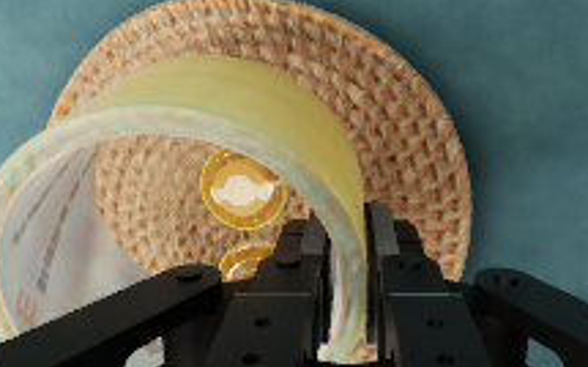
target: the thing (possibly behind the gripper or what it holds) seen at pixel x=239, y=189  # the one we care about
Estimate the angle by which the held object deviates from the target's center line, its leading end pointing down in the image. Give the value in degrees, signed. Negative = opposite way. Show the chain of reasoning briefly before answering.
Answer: Leading end at (221, 196)
30 mm back along its center line: (198, 244)
If it were straight, that would be at (176, 227)
The difference has a component of 16.8 px down in the image
At about 3.57 px/mm, that's 16.8 / 3.57 = 4.7 mm
Its rear end leans asin(4.7 / 30) = 9° that way, so its leading end points up in the image
Final answer: -9
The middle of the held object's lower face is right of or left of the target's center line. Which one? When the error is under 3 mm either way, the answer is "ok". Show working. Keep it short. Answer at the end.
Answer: Leading end at (221, 196), target at (239, 189)
Gap along the axis ≈ 10.7 mm
Pushed straight on, it lands at (234, 187)
Its miss has a component of 5.4 px left
Scale that way ≈ 2.88 px/mm
Offset = 5.4 / 2.88 = 1.9 mm
Final answer: ok
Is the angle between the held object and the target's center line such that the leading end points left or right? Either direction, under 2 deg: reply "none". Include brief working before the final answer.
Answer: Leading end at (221, 196)
30 mm back along its center line: (198, 244)
If it were straight, that would be at (176, 227)
The difference has a component of 18.9 px right
At about 3.57 px/mm, that's 18.9 / 3.57 = 5.3 mm
Its rear end leans asin(5.3 / 30) = 10° that way, so its leading end points left
Final answer: Left
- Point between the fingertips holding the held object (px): (349, 245)
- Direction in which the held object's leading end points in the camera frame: [-0.05, -0.39, 0.92]
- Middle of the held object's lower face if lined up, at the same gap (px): (227, 198)
